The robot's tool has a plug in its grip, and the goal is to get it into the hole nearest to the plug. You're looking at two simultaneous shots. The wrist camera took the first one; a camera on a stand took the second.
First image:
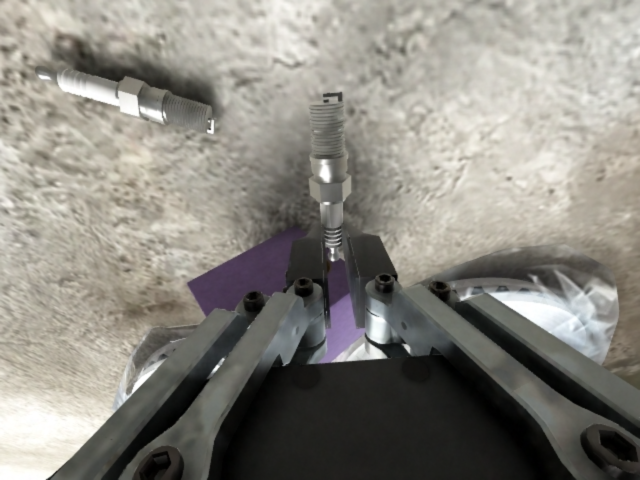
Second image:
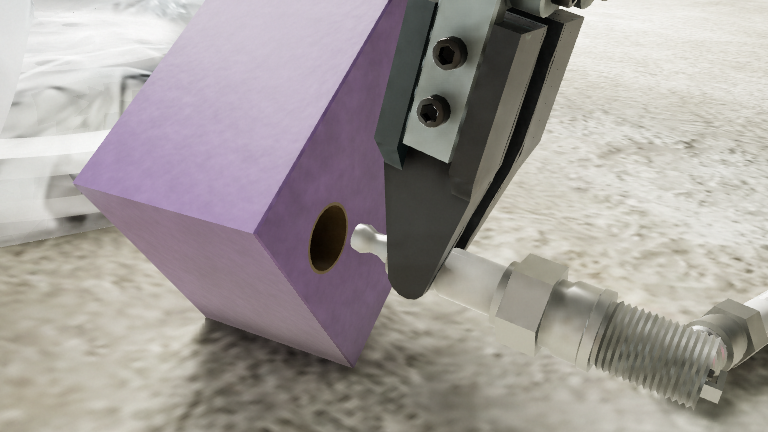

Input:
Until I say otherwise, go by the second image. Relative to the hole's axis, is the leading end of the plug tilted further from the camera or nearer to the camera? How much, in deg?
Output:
2° nearer
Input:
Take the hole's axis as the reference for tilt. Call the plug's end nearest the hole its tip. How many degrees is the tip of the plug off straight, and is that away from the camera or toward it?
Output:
2°, toward the camera
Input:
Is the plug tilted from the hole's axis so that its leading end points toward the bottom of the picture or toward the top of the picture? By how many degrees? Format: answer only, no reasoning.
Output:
6° up
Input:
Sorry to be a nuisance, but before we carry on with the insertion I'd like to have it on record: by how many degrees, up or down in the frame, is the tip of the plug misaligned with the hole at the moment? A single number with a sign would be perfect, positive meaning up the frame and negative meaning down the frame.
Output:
+6°
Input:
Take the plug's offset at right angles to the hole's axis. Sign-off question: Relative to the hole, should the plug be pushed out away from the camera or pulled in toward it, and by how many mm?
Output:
Out away from the camera, 12.9 mm
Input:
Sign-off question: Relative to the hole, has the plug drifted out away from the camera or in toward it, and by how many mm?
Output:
In toward the camera, 12.9 mm
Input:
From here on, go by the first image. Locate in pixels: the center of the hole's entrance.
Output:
(316, 267)
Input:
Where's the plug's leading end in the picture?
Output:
(334, 257)
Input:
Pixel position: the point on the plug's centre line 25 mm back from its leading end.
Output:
(331, 215)
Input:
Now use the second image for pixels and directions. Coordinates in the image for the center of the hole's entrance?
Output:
(328, 238)
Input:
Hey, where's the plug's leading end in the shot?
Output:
(357, 235)
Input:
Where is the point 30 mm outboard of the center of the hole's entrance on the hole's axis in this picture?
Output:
(444, 269)
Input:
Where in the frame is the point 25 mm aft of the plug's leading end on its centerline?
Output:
(462, 277)
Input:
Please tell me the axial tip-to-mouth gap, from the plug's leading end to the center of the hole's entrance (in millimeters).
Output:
13.7
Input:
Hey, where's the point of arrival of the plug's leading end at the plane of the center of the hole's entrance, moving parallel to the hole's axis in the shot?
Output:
(304, 221)
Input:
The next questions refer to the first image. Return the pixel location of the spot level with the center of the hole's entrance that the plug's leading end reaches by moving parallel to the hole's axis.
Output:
(335, 275)
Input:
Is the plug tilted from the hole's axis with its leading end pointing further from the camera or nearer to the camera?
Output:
nearer
